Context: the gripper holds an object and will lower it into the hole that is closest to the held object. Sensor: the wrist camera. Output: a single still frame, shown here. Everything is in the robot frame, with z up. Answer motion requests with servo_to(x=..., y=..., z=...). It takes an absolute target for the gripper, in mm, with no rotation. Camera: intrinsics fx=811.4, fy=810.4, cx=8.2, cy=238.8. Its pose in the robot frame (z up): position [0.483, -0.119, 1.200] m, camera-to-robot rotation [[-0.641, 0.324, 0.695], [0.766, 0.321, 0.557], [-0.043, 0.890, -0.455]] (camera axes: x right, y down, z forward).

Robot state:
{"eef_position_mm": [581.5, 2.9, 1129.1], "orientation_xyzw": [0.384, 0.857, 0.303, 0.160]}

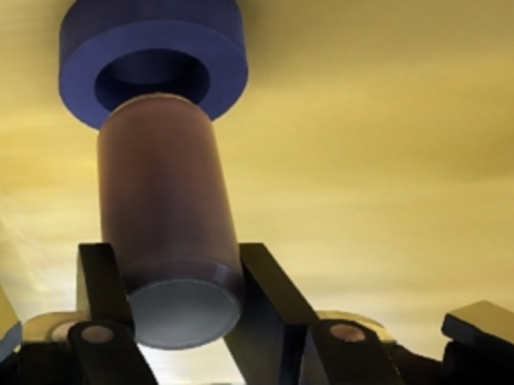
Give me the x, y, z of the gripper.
[581.5, 2.9, 1129.1]
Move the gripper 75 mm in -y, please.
servo_to(x=581.5, y=-72.1, z=1129.1)
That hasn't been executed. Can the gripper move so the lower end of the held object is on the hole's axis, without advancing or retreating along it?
servo_to(x=583.4, y=5.2, z=1129.1)
